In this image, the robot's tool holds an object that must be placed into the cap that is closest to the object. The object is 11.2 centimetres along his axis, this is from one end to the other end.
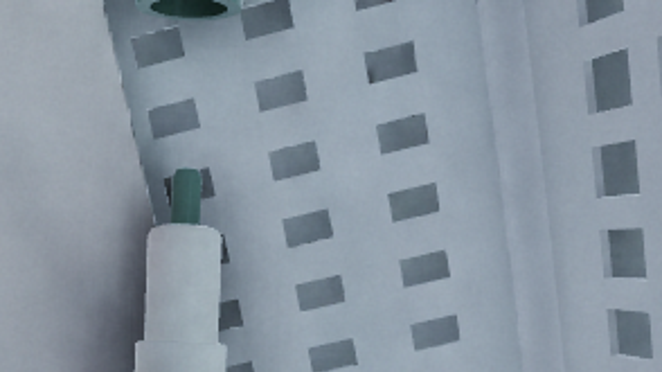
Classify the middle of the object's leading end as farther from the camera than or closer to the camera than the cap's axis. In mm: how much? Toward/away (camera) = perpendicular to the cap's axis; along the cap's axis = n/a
closer, 3.0 mm

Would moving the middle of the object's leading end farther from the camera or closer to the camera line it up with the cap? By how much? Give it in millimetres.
farther, 3.0 mm

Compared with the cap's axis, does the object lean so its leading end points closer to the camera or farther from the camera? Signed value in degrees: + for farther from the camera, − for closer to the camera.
8

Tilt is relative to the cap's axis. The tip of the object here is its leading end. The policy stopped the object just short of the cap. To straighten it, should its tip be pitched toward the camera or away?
Its tip should be pitched toward the camera.
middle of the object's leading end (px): (187, 167)
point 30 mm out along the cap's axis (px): (182, 245)
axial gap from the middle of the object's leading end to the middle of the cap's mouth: 20.0 mm
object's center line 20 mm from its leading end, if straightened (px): (182, 320)
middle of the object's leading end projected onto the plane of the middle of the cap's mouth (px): (192, 2)
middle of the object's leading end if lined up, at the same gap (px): (184, 169)
